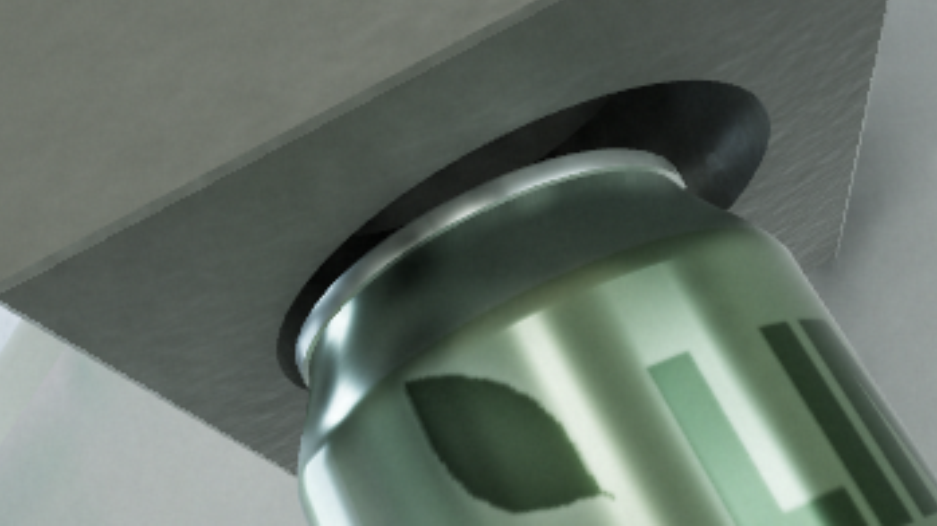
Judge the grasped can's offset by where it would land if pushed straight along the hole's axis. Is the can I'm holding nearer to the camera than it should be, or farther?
It's nearer than it should be.
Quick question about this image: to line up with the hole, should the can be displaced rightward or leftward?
It should be displaced rightward.
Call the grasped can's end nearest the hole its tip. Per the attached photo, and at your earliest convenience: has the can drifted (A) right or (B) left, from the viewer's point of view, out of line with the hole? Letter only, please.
B
